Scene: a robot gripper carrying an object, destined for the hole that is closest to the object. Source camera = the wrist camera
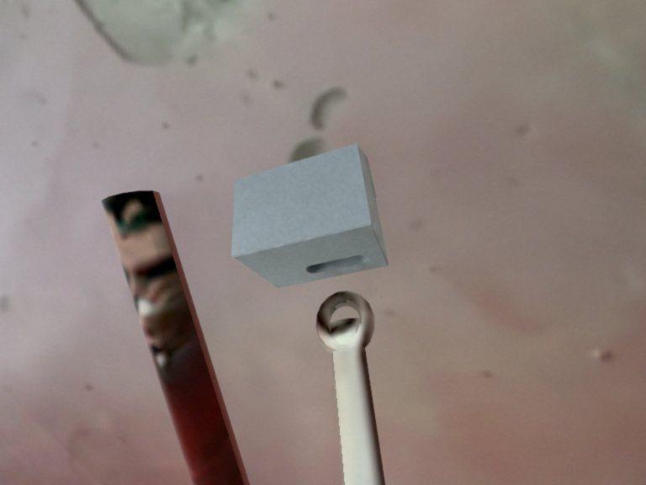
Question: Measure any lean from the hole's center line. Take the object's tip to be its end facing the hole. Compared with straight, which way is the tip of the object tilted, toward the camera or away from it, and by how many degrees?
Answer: Away from the camera, 7°
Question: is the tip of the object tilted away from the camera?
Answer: yes
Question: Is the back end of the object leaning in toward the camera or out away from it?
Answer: toward
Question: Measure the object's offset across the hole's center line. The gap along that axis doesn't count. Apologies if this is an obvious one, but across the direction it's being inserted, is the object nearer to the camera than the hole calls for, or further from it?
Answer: further
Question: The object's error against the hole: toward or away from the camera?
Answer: Away
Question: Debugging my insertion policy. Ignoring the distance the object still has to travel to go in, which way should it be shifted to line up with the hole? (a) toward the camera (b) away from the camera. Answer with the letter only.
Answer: a
